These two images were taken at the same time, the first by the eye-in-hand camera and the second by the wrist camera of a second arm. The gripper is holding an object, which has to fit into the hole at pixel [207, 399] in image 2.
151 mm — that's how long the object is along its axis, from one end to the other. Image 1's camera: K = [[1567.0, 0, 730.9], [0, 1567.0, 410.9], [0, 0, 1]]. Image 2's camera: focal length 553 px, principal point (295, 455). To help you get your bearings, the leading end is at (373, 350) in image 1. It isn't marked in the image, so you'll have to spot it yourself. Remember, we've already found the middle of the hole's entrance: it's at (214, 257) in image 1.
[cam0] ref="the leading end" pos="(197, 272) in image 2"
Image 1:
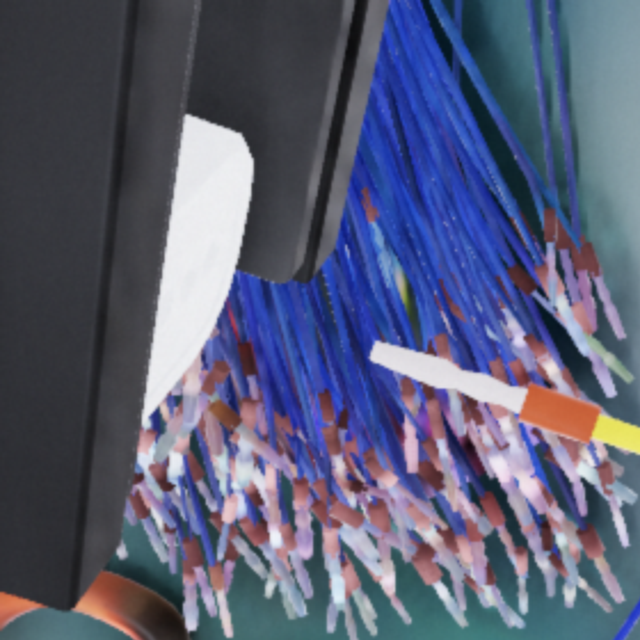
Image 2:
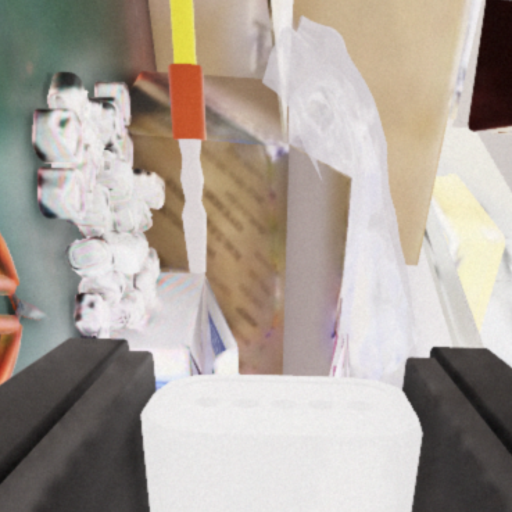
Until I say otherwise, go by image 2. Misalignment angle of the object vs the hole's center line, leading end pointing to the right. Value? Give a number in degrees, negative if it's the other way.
1

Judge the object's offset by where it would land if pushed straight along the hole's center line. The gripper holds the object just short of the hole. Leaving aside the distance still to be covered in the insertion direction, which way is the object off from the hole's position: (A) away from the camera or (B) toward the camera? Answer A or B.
A

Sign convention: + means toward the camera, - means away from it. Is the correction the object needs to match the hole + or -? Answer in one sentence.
The correction is +.
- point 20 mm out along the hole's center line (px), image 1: (475, 349)
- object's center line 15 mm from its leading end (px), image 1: (561, 414)
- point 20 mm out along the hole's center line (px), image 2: (199, 194)
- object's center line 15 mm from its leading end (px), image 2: (187, 101)
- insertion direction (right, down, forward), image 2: [-0.03, 0.90, 0.44]
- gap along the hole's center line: 13 mm
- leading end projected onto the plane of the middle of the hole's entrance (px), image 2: (203, 387)
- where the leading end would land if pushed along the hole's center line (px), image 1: (212, 294)
